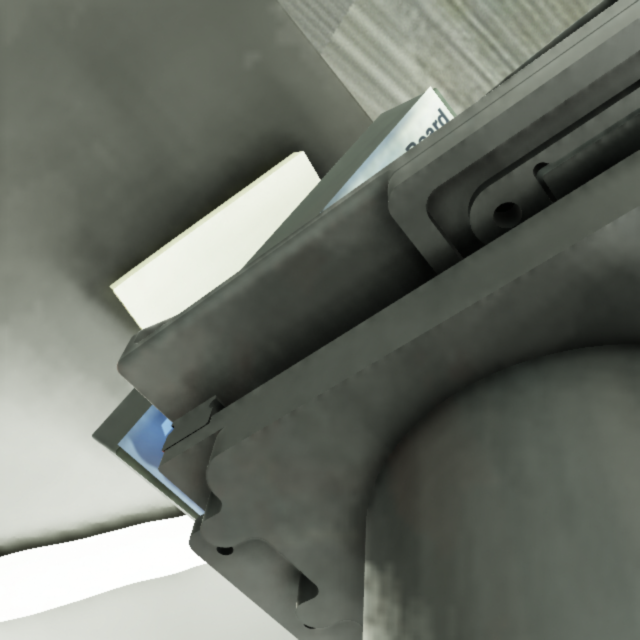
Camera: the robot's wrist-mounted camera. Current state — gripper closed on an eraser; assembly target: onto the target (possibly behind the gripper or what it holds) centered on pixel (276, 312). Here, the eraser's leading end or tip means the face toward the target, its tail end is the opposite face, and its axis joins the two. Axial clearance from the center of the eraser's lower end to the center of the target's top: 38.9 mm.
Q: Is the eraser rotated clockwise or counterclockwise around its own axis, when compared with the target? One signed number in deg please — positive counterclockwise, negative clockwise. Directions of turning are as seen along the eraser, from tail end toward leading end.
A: 8.8
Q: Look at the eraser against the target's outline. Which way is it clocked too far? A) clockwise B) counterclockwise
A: B
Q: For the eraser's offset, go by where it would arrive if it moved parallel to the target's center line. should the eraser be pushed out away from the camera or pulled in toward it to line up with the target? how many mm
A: pushed out away from the camera, 5.0 mm
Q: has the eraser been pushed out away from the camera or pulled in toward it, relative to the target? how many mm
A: pulled in toward the camera, 5.0 mm
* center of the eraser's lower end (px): [315, 322]
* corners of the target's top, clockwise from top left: [110, 288], [304, 149], [410, 330], [249, 473]
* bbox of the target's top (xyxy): [110, 149, 410, 473]
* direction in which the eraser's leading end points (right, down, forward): [-0.49, 0.04, 0.87]
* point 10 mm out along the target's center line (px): [288, 314]
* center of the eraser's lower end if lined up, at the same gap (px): [330, 323]
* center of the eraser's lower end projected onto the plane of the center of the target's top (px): [263, 311]
